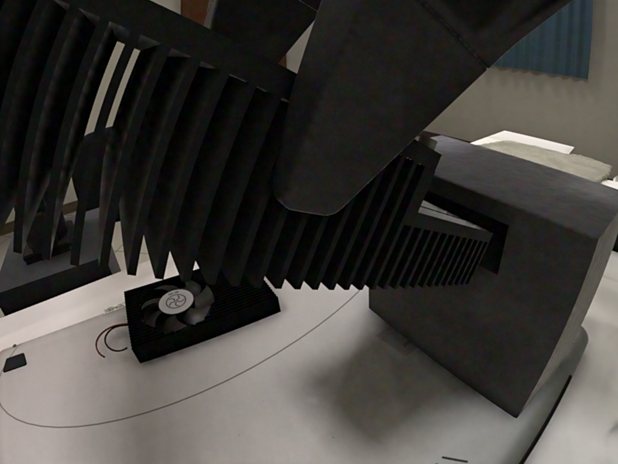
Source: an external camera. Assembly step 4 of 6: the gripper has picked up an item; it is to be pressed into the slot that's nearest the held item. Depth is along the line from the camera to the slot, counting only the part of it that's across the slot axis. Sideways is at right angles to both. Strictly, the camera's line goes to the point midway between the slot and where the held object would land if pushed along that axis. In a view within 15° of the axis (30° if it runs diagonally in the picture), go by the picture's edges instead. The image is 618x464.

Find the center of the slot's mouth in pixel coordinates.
(442, 222)
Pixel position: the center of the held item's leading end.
(421, 227)
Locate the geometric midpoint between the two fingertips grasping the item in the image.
(244, 161)
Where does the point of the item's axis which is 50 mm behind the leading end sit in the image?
(325, 205)
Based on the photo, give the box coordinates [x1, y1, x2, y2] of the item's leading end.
[365, 181, 493, 284]
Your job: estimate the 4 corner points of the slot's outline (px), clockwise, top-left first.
(395, 176), (508, 225), (497, 275), (394, 219)
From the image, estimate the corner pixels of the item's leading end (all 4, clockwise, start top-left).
(382, 181), (493, 233), (469, 284), (365, 222)
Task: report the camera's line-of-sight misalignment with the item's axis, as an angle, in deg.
33 degrees
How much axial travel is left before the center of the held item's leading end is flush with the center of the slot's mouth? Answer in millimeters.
8.5 mm
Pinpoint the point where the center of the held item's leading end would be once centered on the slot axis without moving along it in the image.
(428, 228)
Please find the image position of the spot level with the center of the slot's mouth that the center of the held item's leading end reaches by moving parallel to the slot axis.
(436, 221)
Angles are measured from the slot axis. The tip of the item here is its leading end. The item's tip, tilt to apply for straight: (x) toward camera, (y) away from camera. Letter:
x
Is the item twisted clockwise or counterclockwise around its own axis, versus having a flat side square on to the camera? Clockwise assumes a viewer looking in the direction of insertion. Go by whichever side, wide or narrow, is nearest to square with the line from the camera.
Clockwise
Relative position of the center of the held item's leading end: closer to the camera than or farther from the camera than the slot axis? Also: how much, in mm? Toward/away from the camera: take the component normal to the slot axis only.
Farther, 3.4 mm
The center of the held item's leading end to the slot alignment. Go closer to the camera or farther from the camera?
Closer
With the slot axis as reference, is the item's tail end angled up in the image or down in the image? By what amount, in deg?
Up, 19 degrees
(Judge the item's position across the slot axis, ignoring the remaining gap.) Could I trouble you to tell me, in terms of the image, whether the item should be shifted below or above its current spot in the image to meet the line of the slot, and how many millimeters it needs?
Below, 1.5 mm
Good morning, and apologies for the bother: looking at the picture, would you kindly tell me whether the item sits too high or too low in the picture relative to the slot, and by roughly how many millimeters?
Too high, by 1.5 mm
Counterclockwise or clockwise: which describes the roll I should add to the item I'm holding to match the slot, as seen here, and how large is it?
Counterclockwise, 2°.
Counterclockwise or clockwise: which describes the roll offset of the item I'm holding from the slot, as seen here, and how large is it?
Clockwise, 2°.
